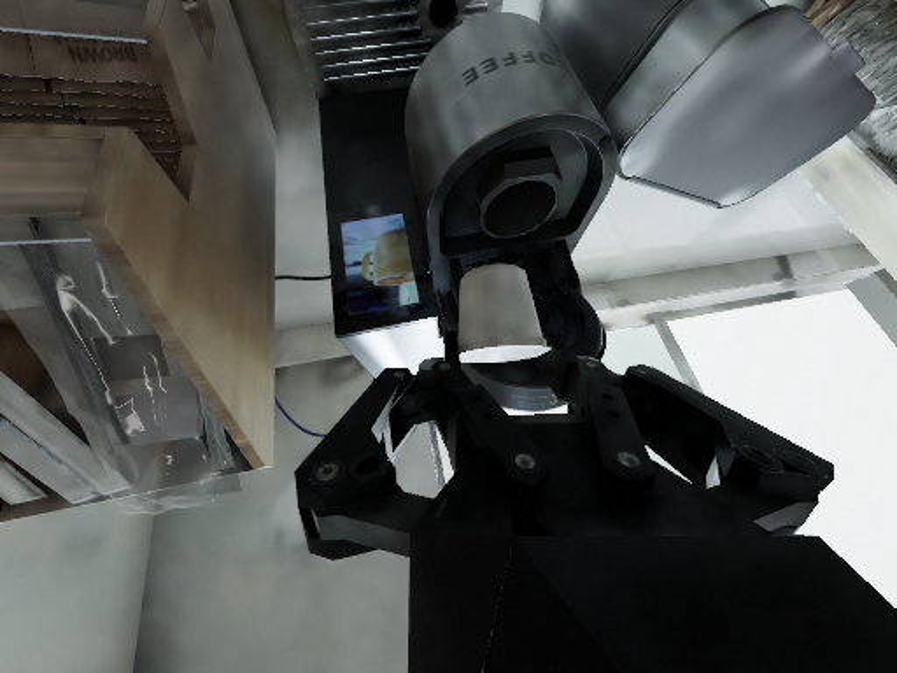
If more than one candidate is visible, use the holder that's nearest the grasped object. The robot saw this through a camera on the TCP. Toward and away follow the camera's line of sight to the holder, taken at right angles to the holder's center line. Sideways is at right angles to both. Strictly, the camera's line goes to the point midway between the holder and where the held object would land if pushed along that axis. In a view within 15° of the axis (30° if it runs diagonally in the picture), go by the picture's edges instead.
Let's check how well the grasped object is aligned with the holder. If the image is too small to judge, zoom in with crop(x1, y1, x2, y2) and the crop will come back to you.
crop(340, 140, 640, 440)
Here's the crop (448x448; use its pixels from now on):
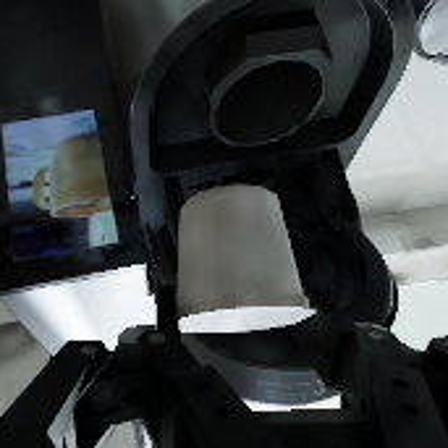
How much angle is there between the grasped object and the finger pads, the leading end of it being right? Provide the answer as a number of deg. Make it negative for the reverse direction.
-2.7
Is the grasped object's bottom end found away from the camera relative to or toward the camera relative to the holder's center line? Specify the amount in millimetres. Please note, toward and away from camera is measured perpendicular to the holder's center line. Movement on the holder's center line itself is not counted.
13.2 mm toward
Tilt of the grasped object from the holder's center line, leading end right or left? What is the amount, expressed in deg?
10.8° right
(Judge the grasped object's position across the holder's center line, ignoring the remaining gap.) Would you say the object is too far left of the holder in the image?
Yes
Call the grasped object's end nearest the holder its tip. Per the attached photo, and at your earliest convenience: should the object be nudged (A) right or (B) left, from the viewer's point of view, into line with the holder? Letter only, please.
A
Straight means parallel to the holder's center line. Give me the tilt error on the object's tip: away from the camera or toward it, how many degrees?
Toward the camera, 5.2°
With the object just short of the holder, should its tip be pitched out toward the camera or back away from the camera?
Back away from the camera
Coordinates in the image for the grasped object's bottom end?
(228, 206)
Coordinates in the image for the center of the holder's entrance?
(268, 105)
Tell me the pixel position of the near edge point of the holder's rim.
(258, 66)
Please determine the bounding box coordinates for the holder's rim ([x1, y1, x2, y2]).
[215, 59, 322, 142]
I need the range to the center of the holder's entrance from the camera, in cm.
21.1 cm
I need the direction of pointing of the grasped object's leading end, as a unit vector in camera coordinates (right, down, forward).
[-0.07, -0.97, 0.23]
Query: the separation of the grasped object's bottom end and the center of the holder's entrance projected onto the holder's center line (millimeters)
46.2
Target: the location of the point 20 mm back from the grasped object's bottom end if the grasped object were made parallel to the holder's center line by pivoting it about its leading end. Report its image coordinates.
(243, 252)
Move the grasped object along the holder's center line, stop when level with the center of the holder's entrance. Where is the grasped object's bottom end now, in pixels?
(199, 113)
